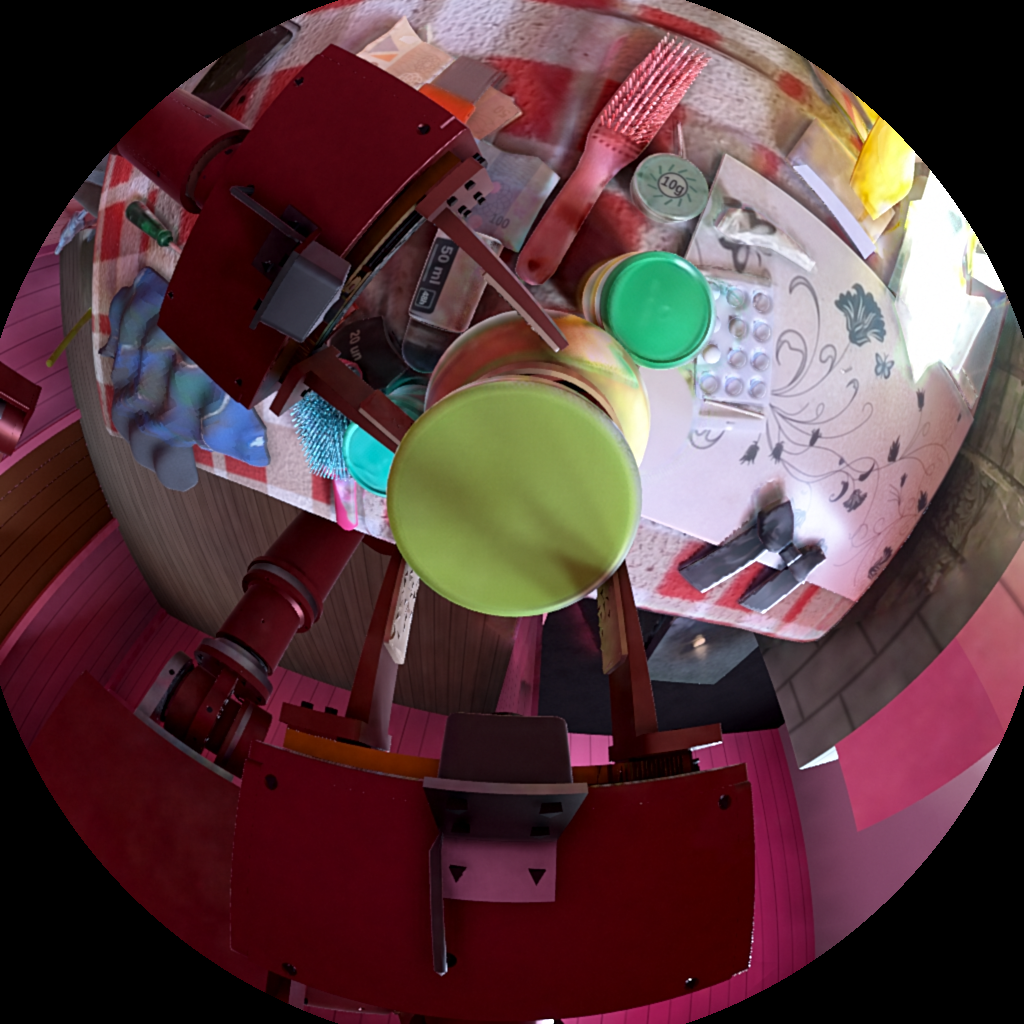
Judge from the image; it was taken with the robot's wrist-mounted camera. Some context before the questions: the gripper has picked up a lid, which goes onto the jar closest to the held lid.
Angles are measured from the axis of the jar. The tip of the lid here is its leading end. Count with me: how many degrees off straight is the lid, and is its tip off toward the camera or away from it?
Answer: 10 degrees, away from the camera.
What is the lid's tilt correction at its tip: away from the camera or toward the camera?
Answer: The tip needs 10° toward the camera.
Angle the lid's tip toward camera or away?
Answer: toward
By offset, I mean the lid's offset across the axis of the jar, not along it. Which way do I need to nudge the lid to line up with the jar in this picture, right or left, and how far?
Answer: Right, 5 mm
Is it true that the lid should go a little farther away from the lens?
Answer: No
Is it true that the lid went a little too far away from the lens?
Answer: Yes
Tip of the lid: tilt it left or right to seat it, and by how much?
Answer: Right by 4°
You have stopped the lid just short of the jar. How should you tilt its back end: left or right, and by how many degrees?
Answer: Left, 4°
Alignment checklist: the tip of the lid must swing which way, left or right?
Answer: right
